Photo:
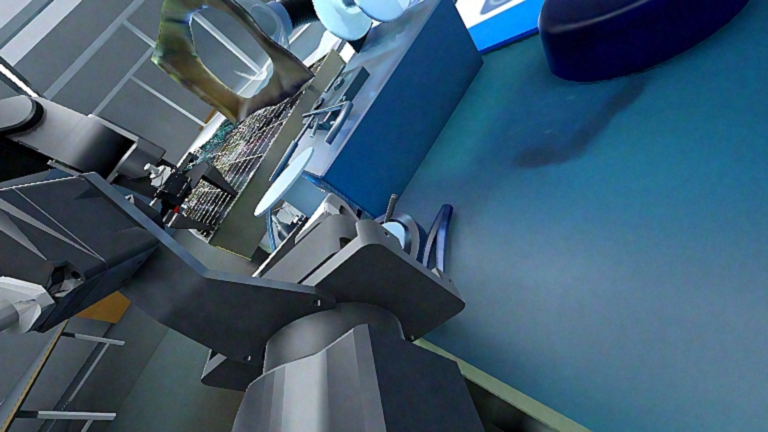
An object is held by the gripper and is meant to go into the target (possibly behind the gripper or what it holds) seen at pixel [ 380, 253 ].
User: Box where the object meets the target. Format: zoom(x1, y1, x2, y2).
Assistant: zoom(200, 120, 440, 360)
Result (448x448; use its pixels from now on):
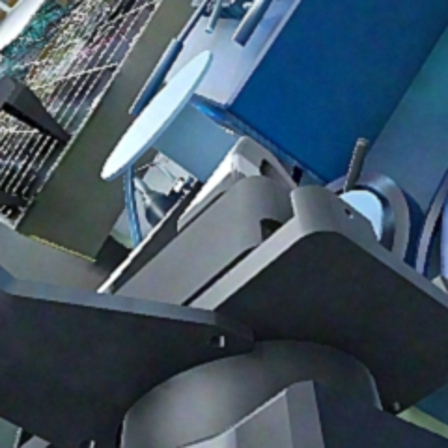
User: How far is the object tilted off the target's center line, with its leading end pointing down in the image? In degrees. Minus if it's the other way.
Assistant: +5
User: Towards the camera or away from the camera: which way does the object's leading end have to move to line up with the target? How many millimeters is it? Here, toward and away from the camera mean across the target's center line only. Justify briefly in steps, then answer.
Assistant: Leading end at (332, 246), target at (336, 248)
Gap along the axis ≈ 7.6 mm
Pushed straight in, it lands at (343, 253)
Its miss has a component of 9.0 px towards the camera
Scale that way ≈ 1.53 px/mm
Offset = 9.0 / 1.53 = 5.9 mm
So: 5.9 mm away
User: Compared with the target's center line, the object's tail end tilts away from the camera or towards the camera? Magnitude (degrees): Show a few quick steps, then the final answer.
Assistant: Leading end at (332, 246)
50 mm back along its center line: (241, 176)
If it were straight, that would be at (242, 191)
The difference has a component of 10.3 px away from the camera
At about 1.31 px/mm, that's 10.3 / 1.31 = 7.9 mm
Its tail end leans asin(7.9 / 50) = 9° that way, so its leading end points towards the camera
So: 9° away
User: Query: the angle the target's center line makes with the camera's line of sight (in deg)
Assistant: 49
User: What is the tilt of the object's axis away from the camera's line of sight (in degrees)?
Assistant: 59
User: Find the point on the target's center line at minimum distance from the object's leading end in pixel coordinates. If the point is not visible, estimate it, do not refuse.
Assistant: (324, 241)
